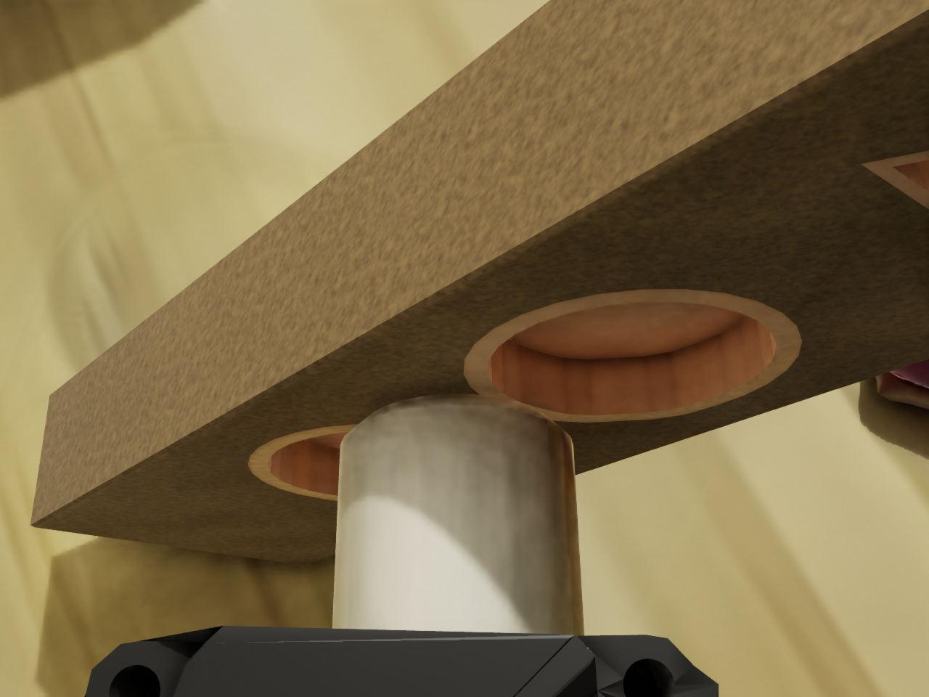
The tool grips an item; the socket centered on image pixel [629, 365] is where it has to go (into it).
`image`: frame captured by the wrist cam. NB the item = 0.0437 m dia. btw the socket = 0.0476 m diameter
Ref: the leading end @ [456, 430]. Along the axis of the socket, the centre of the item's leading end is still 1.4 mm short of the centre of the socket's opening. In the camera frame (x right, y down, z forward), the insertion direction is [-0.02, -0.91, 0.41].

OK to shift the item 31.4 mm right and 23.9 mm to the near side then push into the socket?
Yes. It's already straight, so go ahead.

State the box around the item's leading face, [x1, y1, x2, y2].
[355, 390, 558, 462]

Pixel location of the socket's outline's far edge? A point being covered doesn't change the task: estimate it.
[621, 415]

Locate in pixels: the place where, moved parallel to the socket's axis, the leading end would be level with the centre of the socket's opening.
[456, 423]
